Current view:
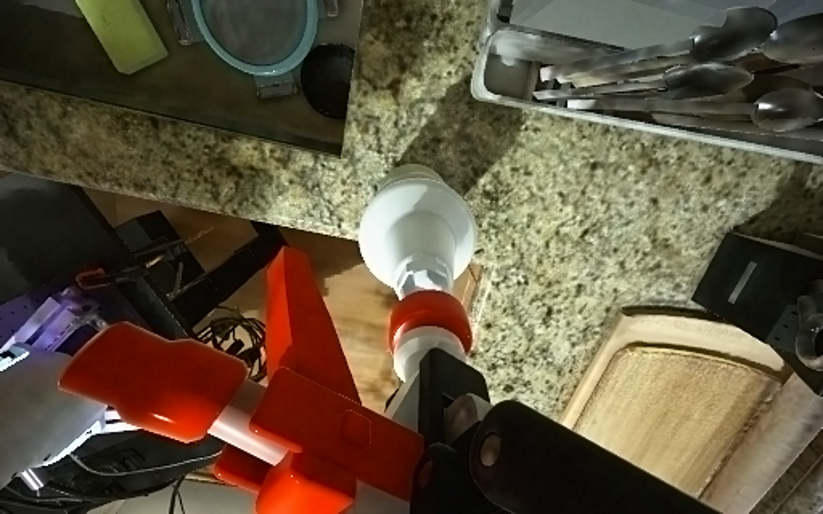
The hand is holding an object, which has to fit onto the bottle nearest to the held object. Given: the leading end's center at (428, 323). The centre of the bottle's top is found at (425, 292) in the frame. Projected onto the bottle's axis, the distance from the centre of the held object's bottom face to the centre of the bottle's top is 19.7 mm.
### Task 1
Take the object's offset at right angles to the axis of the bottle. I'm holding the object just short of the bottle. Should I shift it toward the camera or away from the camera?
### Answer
I should shift it toward the camera.
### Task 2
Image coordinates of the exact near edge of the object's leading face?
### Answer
(424, 289)
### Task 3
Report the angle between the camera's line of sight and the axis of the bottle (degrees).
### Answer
27
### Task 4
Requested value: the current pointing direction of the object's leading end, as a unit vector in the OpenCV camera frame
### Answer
[-0.01, -0.41, 0.91]
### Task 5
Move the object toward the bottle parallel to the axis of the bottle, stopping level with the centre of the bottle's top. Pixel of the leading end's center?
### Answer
(425, 301)
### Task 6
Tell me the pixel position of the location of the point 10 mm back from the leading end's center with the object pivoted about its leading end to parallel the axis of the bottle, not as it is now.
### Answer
(430, 336)
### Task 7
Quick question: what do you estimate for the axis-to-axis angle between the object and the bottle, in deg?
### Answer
4
